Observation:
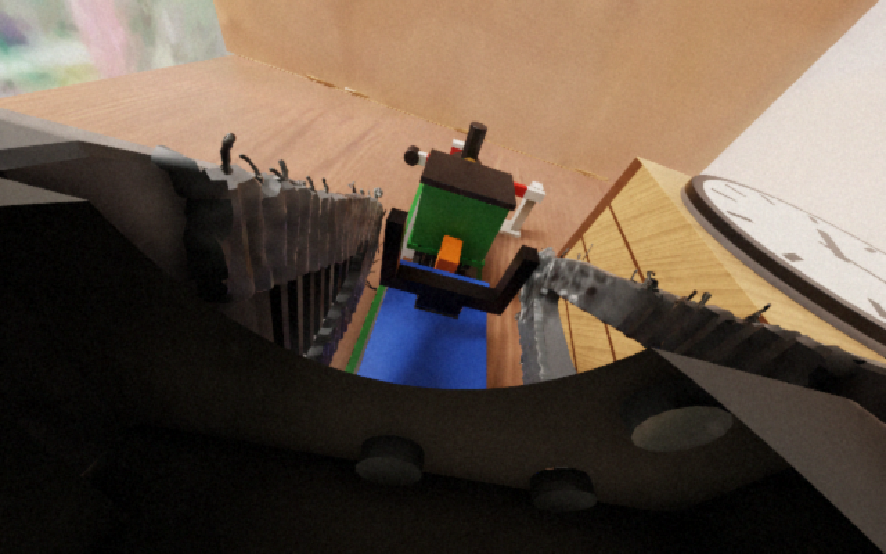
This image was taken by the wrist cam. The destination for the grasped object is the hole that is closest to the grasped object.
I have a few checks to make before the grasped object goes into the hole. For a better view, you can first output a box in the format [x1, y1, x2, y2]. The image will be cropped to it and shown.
[340, 220, 510, 390]
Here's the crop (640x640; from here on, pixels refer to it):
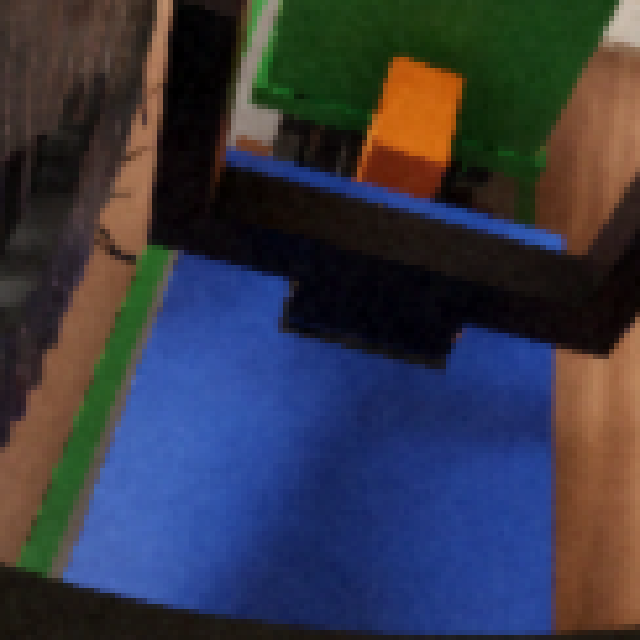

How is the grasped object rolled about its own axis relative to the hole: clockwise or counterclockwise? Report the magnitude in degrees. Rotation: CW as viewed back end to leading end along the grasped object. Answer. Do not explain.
0°

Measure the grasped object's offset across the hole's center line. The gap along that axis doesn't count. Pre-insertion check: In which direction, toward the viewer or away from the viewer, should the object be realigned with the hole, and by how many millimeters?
Away from the viewer, 12 mm

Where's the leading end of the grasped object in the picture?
[367, 321]

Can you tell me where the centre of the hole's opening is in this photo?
[368, 317]

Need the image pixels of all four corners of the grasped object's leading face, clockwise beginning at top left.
[296, 278], [446, 316], [441, 364], [285, 325]

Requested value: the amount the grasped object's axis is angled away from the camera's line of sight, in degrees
37°

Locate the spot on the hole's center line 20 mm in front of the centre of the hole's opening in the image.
[405, 228]

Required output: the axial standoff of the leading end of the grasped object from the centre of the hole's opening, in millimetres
15 mm

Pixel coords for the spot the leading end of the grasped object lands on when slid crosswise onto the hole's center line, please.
[394, 254]

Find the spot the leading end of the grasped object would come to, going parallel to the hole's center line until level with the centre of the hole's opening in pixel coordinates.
[341, 382]
